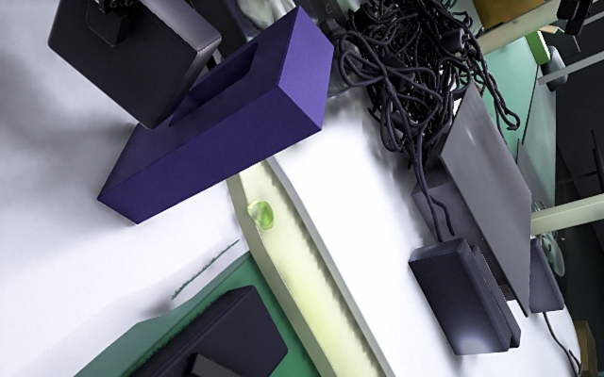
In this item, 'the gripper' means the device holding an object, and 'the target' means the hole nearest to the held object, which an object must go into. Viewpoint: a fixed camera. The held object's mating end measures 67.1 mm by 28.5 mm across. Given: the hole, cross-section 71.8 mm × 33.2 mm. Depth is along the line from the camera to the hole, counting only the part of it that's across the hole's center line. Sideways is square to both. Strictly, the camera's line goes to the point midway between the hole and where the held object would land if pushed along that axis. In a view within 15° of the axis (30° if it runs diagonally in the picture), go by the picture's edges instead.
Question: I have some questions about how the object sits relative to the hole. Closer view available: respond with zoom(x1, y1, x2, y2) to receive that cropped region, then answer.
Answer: zoom(100, 0, 330, 230)
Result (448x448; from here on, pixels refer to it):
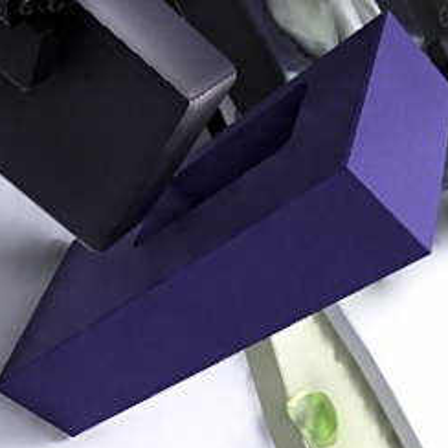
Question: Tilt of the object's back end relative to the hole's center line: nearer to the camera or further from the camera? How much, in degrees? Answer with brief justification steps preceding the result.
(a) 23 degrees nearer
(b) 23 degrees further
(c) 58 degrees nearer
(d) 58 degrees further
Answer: If it were straight, the object would be seen about 76° from end-on
It's seen about 99° from end-on
Its back end leans 99 - 76 = 23° further from the camera, so its leading end points nearer to the camera
So: b
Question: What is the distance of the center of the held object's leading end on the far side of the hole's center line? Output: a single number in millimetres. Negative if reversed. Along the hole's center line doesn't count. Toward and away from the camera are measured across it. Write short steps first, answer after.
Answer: Leading end at (168, 169), hole at (217, 167)
Gap along the axis ≈ 13.5 mm
Pushed straight in, it lands at (204, 201)
Its miss has a component of 12.7 px nearer to the camera
Scale that way ≈ 0.97 px/mm
Offset = 12.7 / 0.97 = 13.1 mm
So: -13.1
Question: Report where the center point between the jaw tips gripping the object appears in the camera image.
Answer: (53, 55)
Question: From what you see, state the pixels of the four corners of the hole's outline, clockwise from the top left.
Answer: (161, 185), (311, 76), (288, 144), (129, 252)
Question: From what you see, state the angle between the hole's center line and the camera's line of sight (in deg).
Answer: 74
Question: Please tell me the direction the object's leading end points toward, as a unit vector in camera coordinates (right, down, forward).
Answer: [0.75, 0.64, 0.17]
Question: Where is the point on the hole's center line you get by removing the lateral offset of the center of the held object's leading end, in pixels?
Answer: (183, 136)
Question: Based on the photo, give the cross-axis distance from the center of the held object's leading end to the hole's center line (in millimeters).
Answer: 16.4
